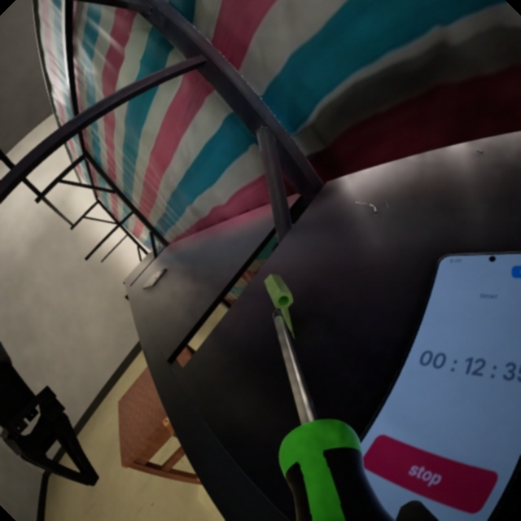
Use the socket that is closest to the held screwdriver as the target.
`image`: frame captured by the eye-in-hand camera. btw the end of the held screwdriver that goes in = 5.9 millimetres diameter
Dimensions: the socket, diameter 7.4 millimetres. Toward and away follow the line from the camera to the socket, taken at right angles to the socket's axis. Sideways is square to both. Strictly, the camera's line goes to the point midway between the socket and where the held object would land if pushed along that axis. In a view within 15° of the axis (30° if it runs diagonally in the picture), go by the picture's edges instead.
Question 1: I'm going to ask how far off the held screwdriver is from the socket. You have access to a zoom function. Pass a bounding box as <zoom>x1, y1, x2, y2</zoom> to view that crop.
<zoom>220, 270, 320, 370</zoom>
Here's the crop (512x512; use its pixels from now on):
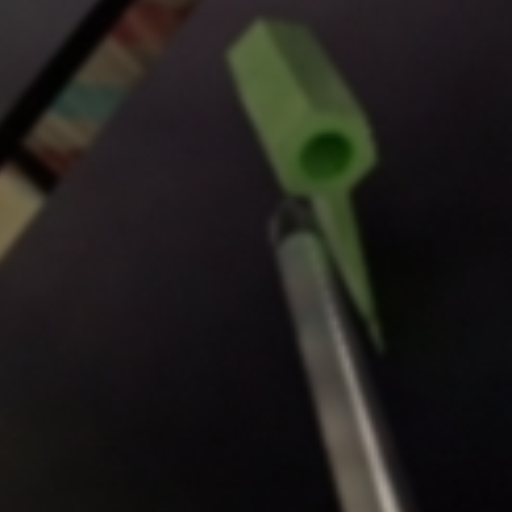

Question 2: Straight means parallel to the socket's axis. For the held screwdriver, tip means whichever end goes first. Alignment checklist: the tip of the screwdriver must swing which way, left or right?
left

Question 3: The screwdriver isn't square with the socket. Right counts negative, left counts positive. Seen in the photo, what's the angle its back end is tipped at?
2.7°

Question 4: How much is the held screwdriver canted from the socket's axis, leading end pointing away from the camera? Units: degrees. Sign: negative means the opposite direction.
+12.7

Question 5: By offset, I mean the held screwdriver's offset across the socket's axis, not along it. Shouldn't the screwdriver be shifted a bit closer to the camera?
Yes

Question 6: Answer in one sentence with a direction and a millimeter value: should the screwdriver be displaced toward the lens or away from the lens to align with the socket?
It should be displaced 3.2 mm toward the lens.

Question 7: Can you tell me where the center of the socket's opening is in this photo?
(326, 156)

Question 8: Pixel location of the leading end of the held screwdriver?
(286, 206)

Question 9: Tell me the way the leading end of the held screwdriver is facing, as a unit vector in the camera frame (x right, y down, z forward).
[-0.05, -0.17, 0.98]

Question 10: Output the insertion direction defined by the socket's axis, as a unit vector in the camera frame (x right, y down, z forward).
[-0.19, -0.34, 0.92]

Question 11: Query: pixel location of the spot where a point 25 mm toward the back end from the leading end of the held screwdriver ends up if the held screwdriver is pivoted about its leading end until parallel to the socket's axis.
(339, 316)

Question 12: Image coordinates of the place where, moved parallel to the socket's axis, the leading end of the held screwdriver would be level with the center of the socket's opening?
(284, 200)
